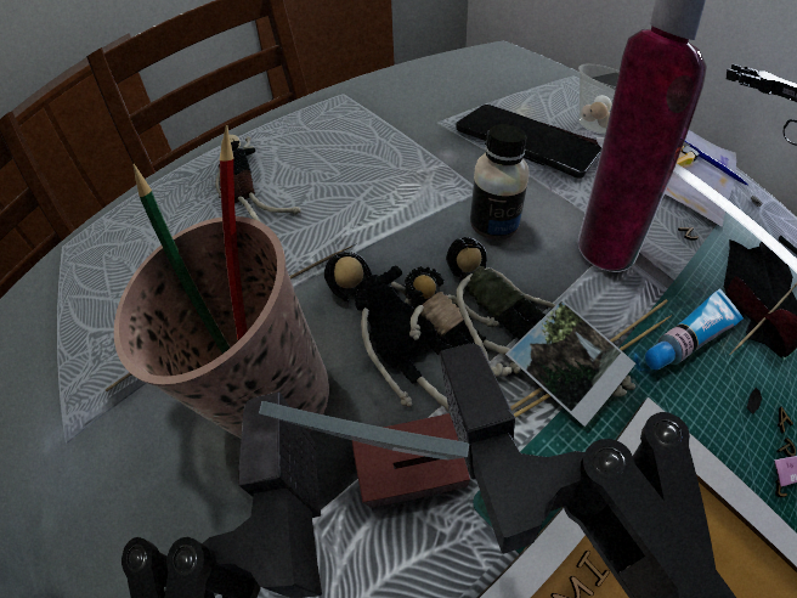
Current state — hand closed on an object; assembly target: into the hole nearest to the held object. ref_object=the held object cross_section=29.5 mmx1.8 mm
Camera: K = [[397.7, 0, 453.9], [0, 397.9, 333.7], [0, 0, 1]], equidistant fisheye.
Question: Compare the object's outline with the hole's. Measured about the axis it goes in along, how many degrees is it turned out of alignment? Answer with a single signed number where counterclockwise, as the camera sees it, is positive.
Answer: -23 degrees
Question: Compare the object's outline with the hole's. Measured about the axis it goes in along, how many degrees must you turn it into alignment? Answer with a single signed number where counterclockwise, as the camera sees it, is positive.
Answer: +23 degrees
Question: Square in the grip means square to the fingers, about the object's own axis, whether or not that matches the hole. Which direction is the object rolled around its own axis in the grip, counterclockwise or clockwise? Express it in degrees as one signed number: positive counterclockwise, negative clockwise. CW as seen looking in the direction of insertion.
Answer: -25
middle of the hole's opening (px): (421, 460)
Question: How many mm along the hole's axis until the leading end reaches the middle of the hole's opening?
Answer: Can't tell exactly from nearly end-on: probably 0 to 18 mm. A side view would settle it.
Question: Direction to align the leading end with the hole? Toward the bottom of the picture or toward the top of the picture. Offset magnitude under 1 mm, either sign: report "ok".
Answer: down
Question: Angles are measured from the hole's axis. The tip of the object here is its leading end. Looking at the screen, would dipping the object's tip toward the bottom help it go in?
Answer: Yes
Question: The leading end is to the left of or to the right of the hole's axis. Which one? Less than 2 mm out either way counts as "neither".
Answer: neither
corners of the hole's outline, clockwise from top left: (392, 462), (448, 451), (450, 457), (394, 469)
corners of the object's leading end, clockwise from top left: (394, 447), (447, 456), (446, 459), (394, 450)
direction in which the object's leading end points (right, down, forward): [-0.03, 0.31, 0.95]
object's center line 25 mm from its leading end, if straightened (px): (418, 441)
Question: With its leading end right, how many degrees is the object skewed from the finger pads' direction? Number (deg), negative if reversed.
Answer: 1
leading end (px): (420, 453)
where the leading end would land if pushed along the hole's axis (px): (420, 456)
